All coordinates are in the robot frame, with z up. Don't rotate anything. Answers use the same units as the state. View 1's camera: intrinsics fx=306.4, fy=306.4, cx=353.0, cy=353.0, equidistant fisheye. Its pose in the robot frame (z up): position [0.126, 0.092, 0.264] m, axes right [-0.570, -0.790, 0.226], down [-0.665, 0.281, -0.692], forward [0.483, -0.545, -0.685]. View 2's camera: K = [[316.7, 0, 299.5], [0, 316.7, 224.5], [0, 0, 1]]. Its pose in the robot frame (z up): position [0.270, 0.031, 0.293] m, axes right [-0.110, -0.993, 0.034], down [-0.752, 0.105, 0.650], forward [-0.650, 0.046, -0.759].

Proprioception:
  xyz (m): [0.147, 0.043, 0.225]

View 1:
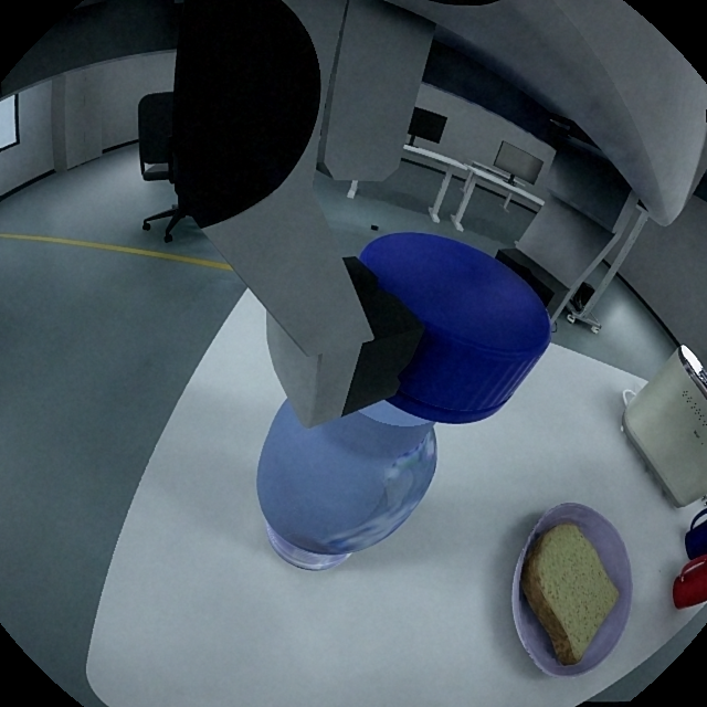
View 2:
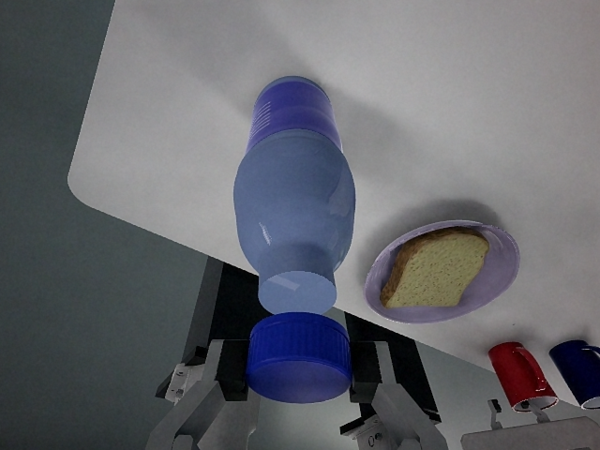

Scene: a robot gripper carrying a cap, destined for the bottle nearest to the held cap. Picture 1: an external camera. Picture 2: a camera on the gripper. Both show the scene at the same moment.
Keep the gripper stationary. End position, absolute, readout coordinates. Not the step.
[0.147, 0.043, 0.225]
